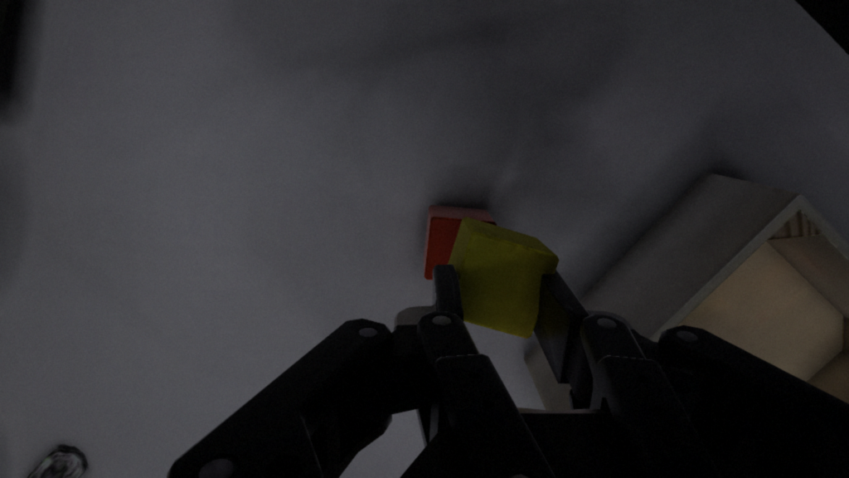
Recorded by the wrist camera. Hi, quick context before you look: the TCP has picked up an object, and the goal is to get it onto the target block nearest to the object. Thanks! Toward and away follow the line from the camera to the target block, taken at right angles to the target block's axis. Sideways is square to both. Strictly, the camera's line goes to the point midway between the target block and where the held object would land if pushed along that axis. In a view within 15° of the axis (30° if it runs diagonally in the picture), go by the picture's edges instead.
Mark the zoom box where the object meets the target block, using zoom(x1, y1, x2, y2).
zoom(360, 140, 550, 330)
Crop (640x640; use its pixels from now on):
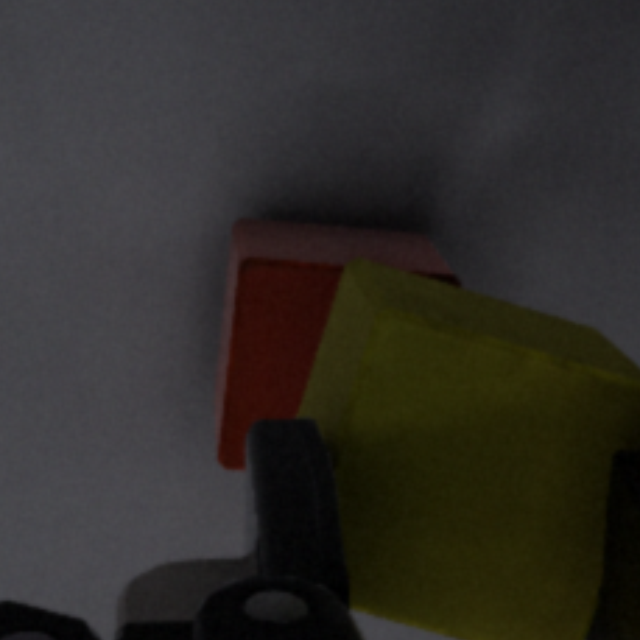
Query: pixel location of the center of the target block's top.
(338, 375)
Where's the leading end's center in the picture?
(434, 416)
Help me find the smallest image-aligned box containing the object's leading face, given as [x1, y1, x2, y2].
[266, 253, 605, 571]
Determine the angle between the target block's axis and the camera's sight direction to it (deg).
17.0
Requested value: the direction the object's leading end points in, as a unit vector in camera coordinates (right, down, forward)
[-0.03, -0.23, 0.97]
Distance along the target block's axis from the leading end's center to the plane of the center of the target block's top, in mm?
31 mm
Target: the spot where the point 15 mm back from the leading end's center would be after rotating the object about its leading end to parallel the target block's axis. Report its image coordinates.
(455, 459)
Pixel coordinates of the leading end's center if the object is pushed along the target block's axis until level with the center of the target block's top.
(399, 344)
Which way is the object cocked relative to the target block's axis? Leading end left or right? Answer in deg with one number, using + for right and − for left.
-1.1
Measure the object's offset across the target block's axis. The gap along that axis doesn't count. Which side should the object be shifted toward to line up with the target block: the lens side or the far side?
the far side
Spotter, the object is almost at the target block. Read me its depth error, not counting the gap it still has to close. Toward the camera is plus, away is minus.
+1 mm
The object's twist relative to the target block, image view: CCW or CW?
CW
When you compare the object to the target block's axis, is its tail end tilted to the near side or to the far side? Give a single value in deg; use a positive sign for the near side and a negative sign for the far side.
+1.2
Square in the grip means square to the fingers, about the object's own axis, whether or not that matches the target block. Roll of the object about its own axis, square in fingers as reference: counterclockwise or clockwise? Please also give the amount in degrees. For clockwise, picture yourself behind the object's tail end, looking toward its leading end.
15.1° clockwise
